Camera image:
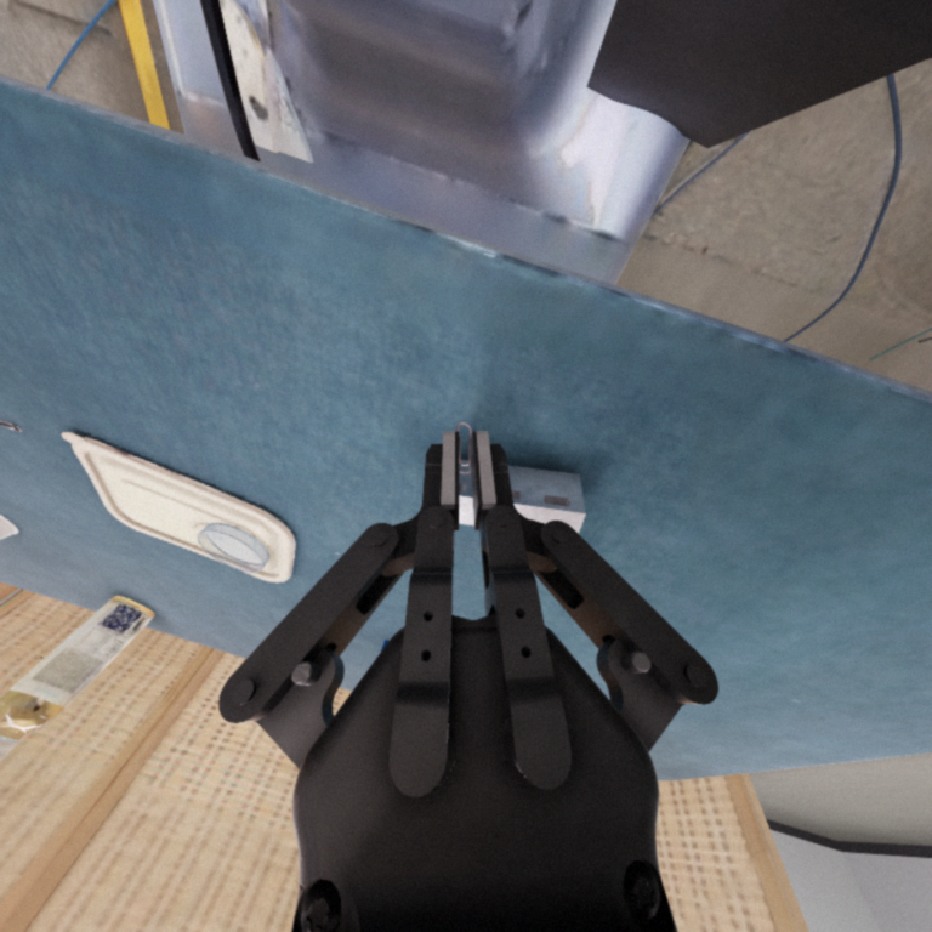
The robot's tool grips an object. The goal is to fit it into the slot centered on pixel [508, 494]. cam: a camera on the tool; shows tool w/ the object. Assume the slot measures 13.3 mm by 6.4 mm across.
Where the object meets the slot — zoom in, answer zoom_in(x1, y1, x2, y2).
zoom_in(400, 360, 580, 540)
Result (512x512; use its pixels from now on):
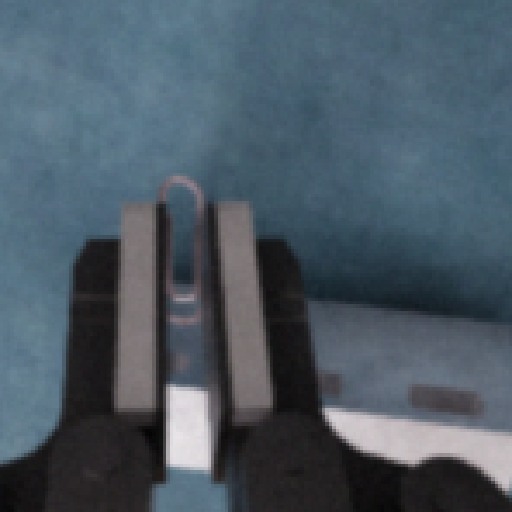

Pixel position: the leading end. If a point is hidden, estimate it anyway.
(182, 323)

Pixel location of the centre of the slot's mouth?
(307, 380)

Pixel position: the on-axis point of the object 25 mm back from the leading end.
(183, 195)

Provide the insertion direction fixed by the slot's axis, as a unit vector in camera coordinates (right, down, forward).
[-0.01, 0.78, 0.63]

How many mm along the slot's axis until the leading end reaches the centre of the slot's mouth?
14.4 mm

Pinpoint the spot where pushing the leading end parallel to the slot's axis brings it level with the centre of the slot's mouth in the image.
(181, 383)

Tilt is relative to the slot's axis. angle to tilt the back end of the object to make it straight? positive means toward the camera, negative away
+3°

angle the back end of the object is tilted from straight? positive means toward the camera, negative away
-3°

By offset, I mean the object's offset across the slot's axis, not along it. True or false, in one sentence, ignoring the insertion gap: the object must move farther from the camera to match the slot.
True, it must move farther from the camera.

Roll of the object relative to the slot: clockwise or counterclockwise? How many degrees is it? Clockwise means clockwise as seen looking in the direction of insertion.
0°
